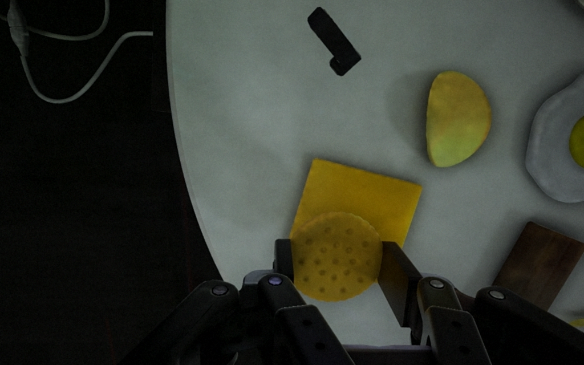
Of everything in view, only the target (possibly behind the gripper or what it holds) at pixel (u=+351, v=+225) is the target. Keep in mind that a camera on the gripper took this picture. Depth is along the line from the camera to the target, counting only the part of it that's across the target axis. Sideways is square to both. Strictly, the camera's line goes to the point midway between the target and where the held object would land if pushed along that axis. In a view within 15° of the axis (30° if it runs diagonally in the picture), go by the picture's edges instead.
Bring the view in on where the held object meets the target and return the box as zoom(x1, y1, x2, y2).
zoom(170, 25, 510, 365)
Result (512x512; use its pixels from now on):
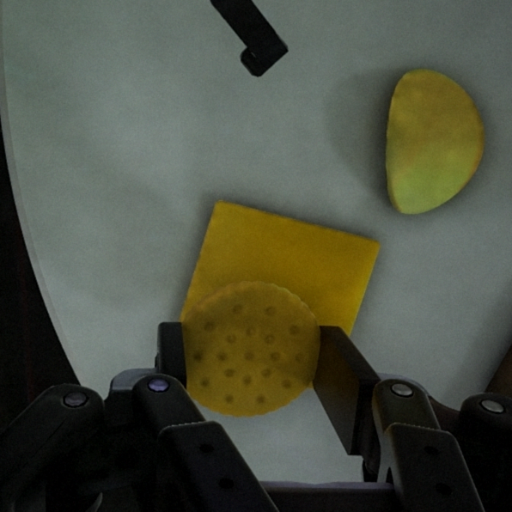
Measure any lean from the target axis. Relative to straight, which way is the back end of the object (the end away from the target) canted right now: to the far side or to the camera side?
Far side
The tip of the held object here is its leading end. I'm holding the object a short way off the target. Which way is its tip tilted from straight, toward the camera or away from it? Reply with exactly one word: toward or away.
toward
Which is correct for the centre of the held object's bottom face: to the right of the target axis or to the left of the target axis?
Left
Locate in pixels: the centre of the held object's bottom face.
[246, 348]
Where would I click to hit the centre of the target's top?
[273, 301]
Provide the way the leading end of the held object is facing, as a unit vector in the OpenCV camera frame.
[-0.04, -0.35, 0.94]
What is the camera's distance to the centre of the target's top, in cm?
20.3 cm
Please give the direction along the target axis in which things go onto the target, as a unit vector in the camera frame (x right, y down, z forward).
[-0.01, -0.22, 0.98]
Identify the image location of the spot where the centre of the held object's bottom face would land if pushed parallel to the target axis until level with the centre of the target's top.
[235, 313]
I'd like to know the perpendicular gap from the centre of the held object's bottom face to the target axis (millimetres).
14.8 mm
